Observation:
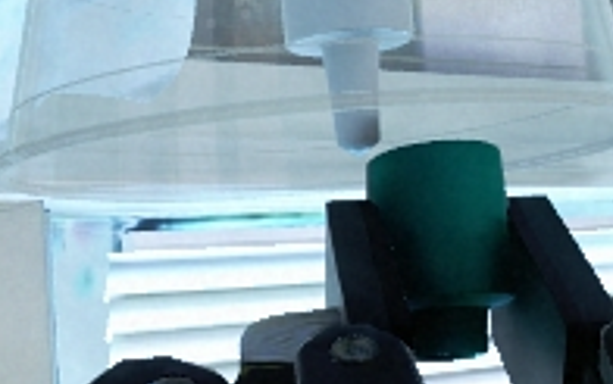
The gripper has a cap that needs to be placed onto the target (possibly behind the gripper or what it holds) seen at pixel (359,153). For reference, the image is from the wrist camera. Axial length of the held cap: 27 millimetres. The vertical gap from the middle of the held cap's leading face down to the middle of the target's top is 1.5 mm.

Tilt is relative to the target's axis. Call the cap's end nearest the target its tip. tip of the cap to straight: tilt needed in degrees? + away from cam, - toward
-9°

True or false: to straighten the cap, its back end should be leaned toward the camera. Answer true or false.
false

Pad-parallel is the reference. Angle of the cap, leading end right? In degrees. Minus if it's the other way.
0

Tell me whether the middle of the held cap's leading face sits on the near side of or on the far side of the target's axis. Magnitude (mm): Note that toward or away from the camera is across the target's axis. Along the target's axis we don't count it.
Can't tell exactly from this view: probably between 8.0 mm to the near side and 6.0 mm to the far side. I'd look again from closer, or from another side.

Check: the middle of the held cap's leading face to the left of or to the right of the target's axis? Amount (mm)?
Right, 9.8 mm

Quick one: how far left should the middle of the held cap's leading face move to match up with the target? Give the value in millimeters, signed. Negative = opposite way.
9.8

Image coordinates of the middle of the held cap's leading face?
(432, 155)

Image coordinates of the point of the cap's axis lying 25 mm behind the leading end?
(447, 340)

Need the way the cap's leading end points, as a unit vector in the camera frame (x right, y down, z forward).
[-0.05, -0.96, 0.27]

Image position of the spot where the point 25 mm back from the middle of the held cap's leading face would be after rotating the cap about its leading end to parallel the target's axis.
(449, 342)

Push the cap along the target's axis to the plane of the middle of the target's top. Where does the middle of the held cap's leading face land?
(431, 145)

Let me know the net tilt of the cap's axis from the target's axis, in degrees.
9 deg
